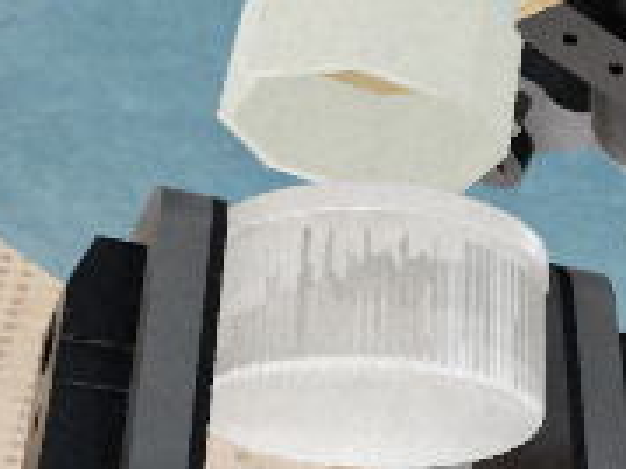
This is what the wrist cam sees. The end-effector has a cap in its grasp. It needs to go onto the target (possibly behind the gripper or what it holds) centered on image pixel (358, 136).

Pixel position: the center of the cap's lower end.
(372, 259)

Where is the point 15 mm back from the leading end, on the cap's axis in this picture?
(366, 396)

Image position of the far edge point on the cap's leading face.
(359, 321)

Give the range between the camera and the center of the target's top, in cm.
13.7 cm

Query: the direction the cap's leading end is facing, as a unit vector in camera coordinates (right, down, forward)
[0.05, -0.88, 0.47]

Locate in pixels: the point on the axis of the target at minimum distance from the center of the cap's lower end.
(339, 237)

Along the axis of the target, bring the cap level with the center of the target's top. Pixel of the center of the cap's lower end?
(390, 160)

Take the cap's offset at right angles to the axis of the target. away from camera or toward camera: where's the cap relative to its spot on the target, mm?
away from camera, 4.5 mm

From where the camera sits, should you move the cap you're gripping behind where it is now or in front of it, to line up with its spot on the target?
In front

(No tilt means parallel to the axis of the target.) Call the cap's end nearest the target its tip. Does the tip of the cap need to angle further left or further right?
Further right

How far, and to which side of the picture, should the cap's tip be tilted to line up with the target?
7° to the right

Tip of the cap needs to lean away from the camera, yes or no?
No
